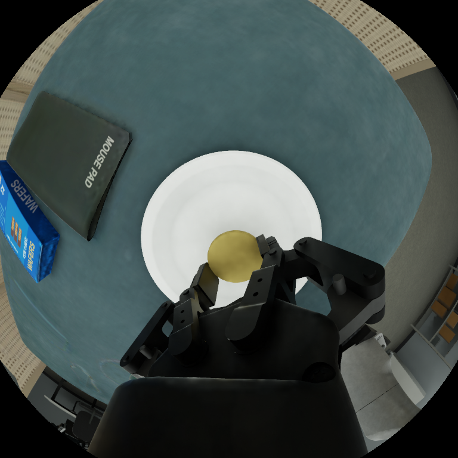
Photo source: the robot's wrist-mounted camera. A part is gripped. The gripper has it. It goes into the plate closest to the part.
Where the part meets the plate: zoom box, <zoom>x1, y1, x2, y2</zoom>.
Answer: <zoom>60, 70, 340, 350</zoom>
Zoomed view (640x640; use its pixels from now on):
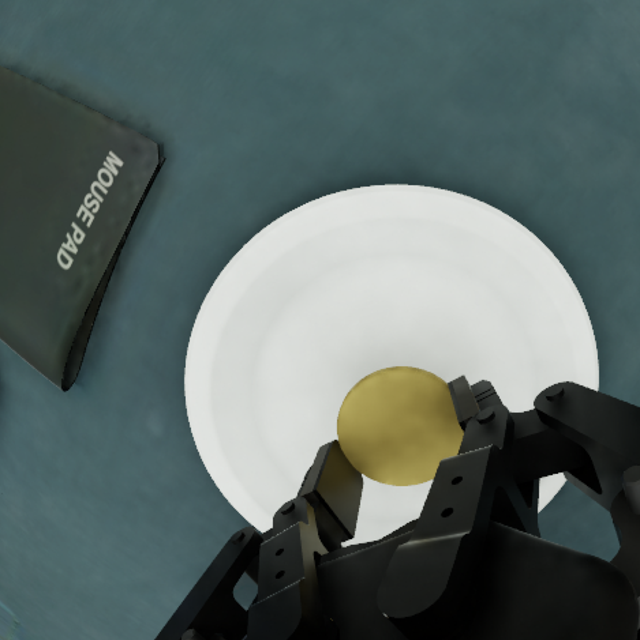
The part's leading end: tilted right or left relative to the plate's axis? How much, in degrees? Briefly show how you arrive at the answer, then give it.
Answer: Leading end at [401, 426]
10 mm back along its center line: [401, 438]
If it were straight, that would be at [404, 437]
The difference has a component of 2.8 px left
At about 2.77 px/mm, that's 2.8 / 2.77 = 1.0 mm
Its rear end leans asin(1.0 / 10) = 6° that way, so its leading end points right
Answer: right, 6°
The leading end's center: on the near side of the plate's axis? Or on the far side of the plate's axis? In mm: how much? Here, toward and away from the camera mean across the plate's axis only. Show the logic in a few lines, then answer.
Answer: Leading end at [401, 426], plate at [399, 415]
Gap along the axis ≈ 28.3 mm
Pushed straight in, it lands at [396, 399]
Its miss has a component of 17.2 px to the near side
Scale that way ≈ 2.04 px/mm
Offset = 17.2 / 2.04 = 8.4 mm
Answer: near side, 8.4 mm
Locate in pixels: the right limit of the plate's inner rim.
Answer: [577, 376]
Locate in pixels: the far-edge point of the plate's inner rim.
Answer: [428, 555]
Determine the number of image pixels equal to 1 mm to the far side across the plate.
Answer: 2.0
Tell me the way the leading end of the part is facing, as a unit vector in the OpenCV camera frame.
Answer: [0.05, -0.30, 0.95]
